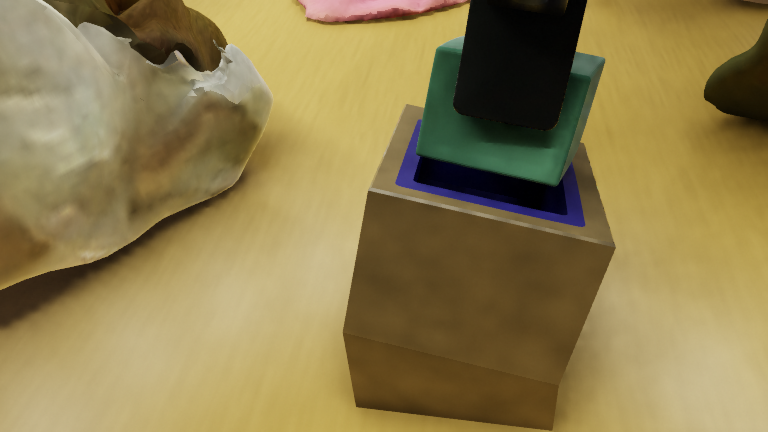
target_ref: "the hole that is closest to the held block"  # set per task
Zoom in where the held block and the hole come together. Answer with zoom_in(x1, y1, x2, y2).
zoom_in(350, 30, 660, 340)
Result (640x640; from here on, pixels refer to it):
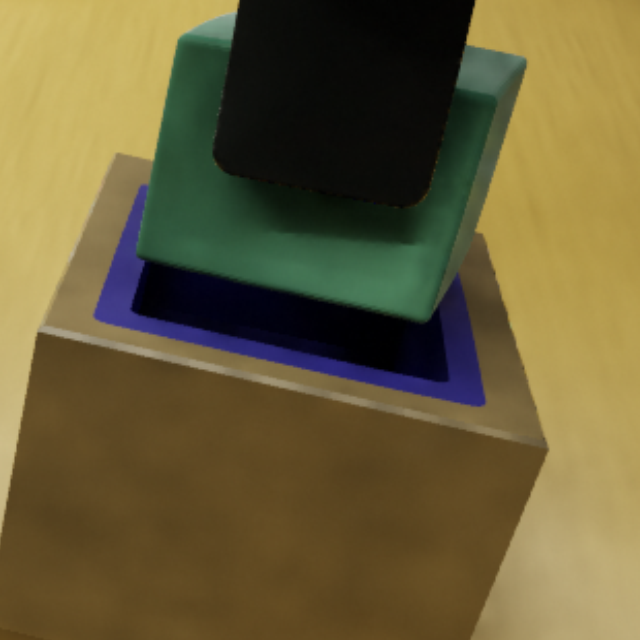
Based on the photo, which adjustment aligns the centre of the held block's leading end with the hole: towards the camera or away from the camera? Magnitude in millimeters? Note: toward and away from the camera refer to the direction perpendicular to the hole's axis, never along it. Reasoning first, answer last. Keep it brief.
Leading end at [310, 257], hole at [293, 280]
Gap along the axis ≈ 3.0 mm
Pushed straight in, it lands at [304, 279]
Its miss has a component of 4.1 px away from the camera
Scale that way ≈ 3.2 px/mm
Offset = 4.1 / 3.2 = 1.3 mm
Final answer: 1.3 mm towards
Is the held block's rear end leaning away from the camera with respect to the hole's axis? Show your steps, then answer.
If it were straight, the held block would be seen about 69° from end-on
It's seen about 72° from end-on
Its rear end leans 72 - 69 = 3° away from the camera, so its leading end points towards the camera
Final answer: Yes
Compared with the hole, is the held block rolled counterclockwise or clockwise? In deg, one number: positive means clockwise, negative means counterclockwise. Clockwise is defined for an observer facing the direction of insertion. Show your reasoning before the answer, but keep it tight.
Across its leading end, its midline runs from [180, 223] to [448, 293]
Matched to the hole, that would run from [174, 232] to [448, 282]
So it's rolled about 14° clockwise
Final answer: +14
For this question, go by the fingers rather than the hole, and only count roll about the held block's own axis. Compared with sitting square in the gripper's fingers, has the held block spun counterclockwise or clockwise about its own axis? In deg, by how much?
8 degrees clockwise
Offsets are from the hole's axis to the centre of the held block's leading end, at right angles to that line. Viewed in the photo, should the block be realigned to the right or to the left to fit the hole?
Left
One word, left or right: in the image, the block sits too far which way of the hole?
right
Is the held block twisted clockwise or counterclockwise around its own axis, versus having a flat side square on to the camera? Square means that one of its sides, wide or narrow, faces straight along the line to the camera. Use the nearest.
Clockwise
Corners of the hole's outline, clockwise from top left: [164, 195], [428, 254], [454, 387], [129, 312]
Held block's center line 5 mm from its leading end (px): [319, 217]
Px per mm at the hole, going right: 8.4
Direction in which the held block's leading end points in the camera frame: [-0.14, 0.90, 0.42]
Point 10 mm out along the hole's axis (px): [314, 204]
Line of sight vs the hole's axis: 67 degrees
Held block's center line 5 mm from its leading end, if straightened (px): [321, 219]
